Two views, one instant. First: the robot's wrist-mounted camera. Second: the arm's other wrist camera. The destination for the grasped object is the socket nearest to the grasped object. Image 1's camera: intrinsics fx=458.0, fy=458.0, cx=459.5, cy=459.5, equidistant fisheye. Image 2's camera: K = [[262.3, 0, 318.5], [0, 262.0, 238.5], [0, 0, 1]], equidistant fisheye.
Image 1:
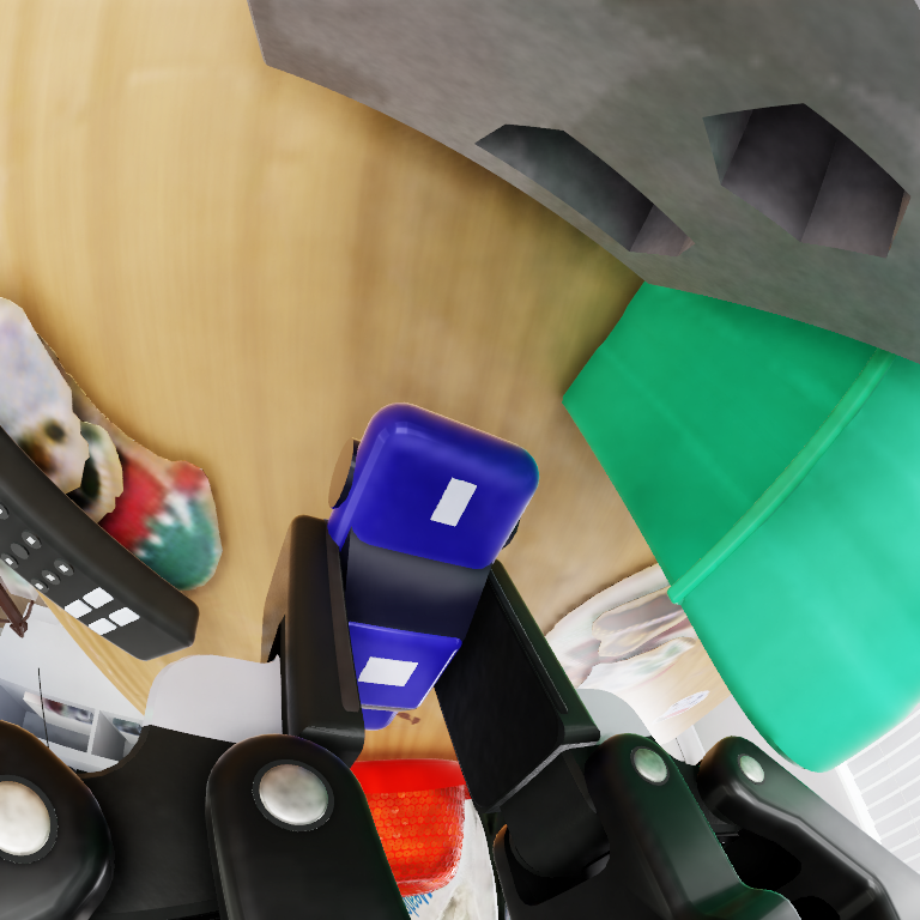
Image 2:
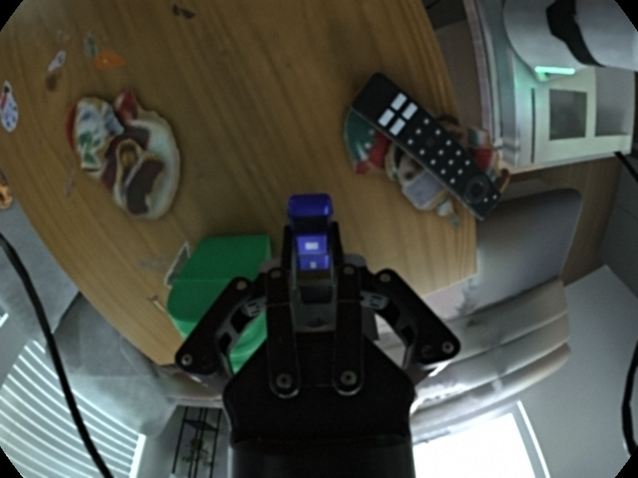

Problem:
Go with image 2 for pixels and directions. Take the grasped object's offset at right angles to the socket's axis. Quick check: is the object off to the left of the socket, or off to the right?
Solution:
It's off to the left.
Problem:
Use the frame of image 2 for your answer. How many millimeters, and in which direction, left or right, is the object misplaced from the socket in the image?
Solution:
1.7 mm, left
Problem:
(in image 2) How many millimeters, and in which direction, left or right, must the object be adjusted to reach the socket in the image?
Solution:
1.7 mm, right
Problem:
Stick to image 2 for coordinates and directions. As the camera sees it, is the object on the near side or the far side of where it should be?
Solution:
the far side
